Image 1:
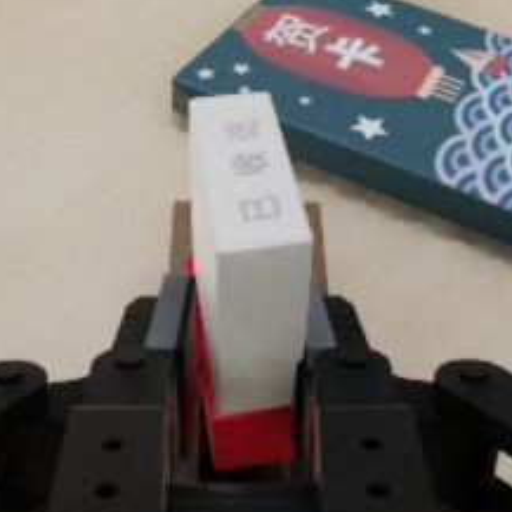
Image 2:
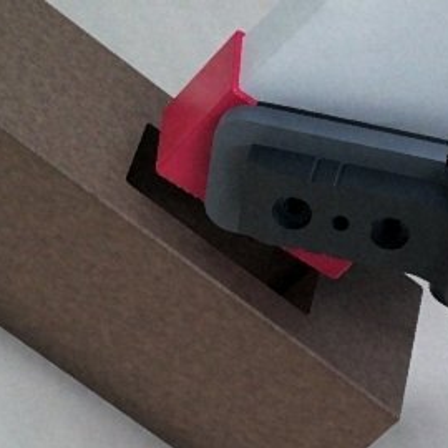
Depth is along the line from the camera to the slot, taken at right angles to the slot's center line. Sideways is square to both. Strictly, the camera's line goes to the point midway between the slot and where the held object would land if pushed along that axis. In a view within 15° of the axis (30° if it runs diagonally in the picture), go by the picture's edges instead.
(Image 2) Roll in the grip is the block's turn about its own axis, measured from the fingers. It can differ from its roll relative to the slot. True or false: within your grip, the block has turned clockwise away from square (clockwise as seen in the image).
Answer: False
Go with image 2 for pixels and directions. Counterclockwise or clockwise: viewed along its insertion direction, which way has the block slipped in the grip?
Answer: It has slipped counterclockwise in the grip.
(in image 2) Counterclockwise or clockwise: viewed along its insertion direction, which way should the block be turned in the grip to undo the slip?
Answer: It should be turned clockwise in the grip.
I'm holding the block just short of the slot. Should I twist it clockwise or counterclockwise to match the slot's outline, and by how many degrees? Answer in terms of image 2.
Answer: Clockwise, 9 degrees.
